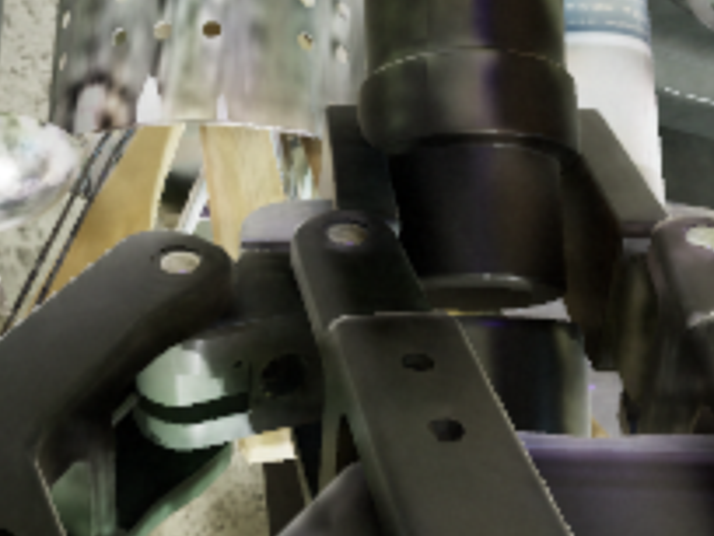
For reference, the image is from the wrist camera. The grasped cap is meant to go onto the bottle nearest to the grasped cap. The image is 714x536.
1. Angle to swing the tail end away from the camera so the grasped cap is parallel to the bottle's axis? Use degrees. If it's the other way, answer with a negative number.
-4

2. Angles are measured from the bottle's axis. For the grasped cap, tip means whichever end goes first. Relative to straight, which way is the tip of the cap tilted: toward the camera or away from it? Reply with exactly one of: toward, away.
toward

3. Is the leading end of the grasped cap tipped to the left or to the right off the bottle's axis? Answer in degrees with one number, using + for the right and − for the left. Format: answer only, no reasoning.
1

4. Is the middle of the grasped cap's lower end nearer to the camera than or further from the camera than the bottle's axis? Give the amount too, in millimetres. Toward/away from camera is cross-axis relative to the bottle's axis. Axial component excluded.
Can't tell exactly from this view: probably between 2.0 mm further and 14.0 mm further. I'd look again from closer, or from another side.

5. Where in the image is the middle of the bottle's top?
[471, 296]

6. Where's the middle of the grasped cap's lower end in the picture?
[471, 324]

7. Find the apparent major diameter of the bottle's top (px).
187 px

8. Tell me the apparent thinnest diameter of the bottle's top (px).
34 px

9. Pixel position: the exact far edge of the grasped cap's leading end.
[471, 332]

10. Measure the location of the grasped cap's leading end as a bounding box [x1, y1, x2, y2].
[362, 314, 585, 332]

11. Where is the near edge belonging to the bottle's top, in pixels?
[471, 277]

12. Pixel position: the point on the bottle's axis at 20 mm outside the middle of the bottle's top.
[476, 451]

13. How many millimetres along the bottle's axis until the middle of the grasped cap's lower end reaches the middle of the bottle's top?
3.0 mm

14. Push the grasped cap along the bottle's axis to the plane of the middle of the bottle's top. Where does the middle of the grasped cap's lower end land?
[470, 302]

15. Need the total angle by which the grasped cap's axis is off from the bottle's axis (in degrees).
4°
